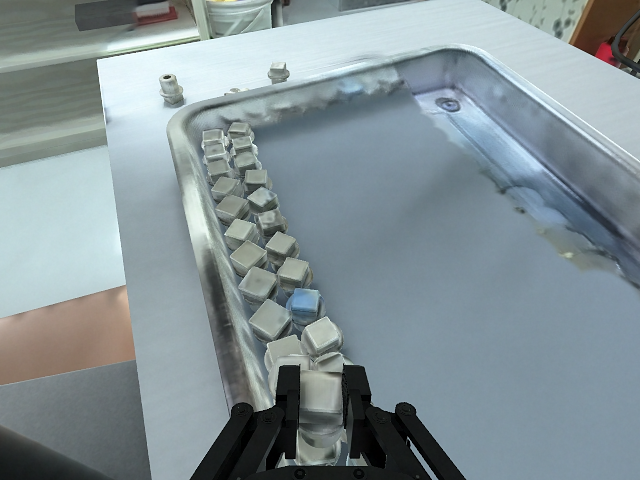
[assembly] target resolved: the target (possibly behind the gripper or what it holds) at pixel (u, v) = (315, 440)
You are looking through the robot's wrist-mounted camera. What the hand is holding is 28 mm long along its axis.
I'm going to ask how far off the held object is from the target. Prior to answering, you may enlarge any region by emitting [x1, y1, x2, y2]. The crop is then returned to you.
[270, 360, 390, 480]
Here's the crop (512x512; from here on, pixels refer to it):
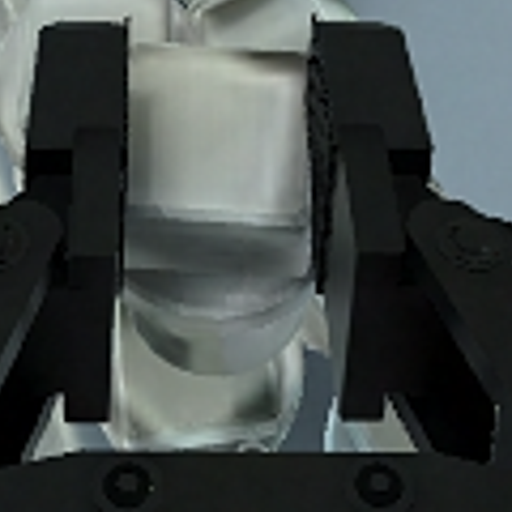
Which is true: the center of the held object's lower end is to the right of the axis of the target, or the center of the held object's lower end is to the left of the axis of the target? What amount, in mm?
3 mm right
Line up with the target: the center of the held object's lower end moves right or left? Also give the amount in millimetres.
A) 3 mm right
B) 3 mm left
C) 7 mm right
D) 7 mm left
B
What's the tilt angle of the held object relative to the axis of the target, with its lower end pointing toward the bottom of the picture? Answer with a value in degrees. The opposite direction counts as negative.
15
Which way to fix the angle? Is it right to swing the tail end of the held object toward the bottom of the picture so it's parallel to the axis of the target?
yes
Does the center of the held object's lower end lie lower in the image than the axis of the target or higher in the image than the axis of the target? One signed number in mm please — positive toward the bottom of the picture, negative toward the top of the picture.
2
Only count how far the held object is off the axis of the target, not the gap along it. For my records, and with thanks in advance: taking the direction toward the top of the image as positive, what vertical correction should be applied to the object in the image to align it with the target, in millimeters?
+2 mm
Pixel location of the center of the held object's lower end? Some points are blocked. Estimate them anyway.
(217, 289)
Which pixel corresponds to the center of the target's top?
(194, 342)
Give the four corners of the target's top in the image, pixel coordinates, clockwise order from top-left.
(111, 271), (259, 251), (282, 416), (125, 439)
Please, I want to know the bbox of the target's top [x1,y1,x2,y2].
[111, 251, 282, 439]
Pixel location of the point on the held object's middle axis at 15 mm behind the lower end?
(215, 207)
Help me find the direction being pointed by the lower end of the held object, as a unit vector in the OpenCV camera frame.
[0.01, 0.83, 0.56]
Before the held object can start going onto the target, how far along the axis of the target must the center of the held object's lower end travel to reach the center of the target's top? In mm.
Unclear when looking along the axis: roughly 18 to 41 mm. A look from the side would help.
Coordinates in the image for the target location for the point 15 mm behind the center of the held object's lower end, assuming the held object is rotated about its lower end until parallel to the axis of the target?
(216, 245)
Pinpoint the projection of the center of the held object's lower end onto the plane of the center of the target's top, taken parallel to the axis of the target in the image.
(218, 359)
